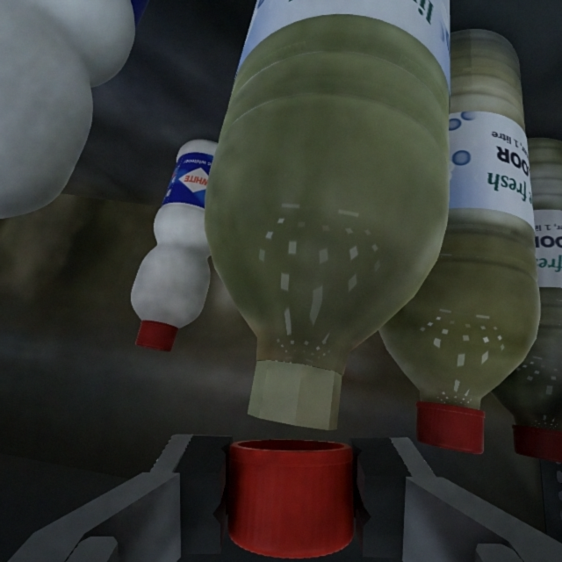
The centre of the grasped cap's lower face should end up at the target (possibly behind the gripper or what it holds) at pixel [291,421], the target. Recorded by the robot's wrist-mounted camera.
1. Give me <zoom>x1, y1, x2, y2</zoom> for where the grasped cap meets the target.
<zoom>210, 382, 390, 562</zoom>
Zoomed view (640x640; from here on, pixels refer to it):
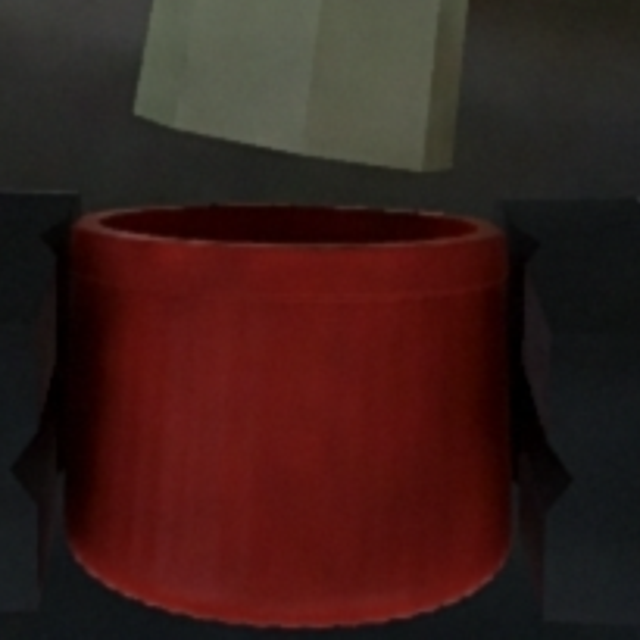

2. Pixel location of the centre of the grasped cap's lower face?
[287, 222]

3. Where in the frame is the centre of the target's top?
[289, 141]

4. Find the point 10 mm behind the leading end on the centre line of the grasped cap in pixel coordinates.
[287, 385]

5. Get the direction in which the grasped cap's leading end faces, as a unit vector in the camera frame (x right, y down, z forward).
[0.01, -0.93, 0.36]

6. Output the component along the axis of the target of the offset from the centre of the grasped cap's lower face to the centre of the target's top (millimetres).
5

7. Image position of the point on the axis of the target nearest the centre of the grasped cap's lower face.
[279, 206]

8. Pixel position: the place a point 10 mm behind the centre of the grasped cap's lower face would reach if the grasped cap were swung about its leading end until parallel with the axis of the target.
[265, 382]

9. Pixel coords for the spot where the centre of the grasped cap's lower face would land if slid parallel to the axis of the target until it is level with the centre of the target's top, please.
[297, 150]

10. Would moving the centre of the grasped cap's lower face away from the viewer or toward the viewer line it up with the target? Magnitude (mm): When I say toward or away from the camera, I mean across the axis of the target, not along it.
Can't tell exactly from this view: probably between 2 mm away and 20 mm away. A closer look or another angle would help.

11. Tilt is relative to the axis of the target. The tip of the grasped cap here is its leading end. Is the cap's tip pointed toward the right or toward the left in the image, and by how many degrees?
Toward the left, 9°

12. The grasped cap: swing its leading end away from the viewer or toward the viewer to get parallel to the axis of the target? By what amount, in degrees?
1 deg toward

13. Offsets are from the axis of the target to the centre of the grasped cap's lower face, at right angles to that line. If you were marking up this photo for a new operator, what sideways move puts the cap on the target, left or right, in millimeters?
Left, 1 mm

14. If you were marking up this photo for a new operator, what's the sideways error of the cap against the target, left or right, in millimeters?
Right, 1 mm
